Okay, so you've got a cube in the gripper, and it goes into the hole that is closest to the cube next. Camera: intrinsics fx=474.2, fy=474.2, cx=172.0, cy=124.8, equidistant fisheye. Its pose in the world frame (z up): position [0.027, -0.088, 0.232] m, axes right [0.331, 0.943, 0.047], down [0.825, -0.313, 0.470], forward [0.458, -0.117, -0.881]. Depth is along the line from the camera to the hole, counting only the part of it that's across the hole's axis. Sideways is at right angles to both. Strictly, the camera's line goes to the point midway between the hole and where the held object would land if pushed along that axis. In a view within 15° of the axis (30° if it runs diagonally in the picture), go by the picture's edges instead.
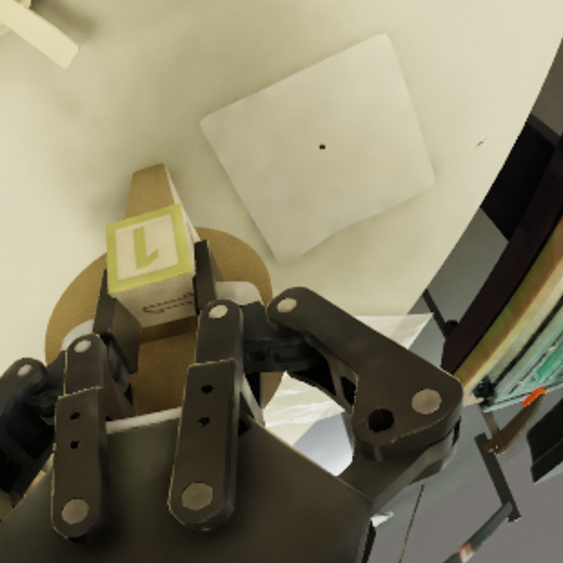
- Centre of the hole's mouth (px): (150, 309)
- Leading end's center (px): (174, 286)
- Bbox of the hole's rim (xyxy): [113, 271, 191, 350]
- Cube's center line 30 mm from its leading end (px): (147, 245)
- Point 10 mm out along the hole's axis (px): (141, 294)
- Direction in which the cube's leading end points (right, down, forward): [0.31, 0.72, 0.62]
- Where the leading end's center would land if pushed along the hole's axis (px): (181, 299)

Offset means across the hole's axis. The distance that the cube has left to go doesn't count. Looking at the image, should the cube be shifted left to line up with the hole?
Yes

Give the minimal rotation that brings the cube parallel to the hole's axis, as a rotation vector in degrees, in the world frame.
[0, -11, 0]

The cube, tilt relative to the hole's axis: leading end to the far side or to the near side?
Far side

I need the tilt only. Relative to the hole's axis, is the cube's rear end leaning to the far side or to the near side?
Near side

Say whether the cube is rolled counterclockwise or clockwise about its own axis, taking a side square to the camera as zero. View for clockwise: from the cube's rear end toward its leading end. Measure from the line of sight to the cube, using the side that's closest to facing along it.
Clockwise

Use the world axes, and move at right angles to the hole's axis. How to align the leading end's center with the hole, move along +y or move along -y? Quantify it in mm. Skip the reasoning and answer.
-y, 13 mm

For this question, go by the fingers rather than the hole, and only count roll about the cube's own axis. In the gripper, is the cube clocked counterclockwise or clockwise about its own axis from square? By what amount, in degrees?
Clockwise, 1°
